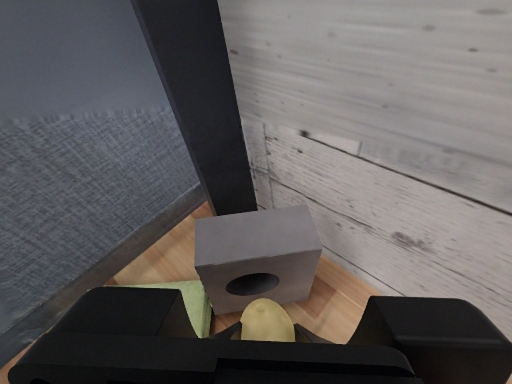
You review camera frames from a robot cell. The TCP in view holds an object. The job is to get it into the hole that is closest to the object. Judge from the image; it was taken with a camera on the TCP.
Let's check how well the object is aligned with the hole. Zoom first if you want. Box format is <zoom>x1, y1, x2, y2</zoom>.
<zoom>190, 244, 330, 384</zoom>
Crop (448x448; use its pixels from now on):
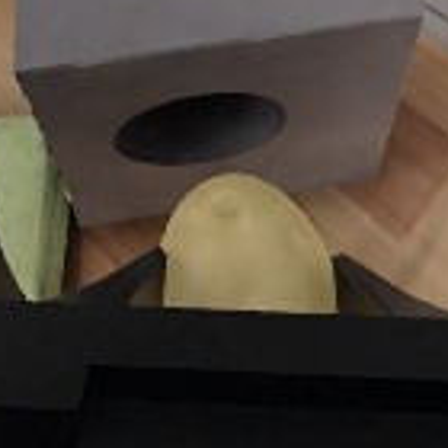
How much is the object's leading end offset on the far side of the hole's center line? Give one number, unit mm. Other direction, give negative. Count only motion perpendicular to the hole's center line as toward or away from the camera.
-5
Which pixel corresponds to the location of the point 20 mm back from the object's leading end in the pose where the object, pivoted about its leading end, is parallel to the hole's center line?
(237, 291)
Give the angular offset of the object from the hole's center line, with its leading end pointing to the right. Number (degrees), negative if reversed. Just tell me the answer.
-3
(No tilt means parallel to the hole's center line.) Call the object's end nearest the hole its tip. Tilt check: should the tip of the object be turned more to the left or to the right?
right
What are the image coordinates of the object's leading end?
(220, 176)
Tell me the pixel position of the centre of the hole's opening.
(201, 131)
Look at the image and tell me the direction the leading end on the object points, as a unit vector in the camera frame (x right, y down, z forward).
[-0.21, -0.80, 0.55]
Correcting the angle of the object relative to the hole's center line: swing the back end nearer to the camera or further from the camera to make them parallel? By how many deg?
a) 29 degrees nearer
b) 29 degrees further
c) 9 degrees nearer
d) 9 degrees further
c
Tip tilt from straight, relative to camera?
9° toward the camera.
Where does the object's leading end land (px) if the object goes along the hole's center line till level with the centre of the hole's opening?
(211, 119)
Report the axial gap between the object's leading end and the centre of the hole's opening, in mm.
12 mm
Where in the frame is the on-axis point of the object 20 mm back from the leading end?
(244, 293)
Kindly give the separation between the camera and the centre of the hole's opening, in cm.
17.8 cm
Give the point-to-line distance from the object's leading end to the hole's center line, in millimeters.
6 mm
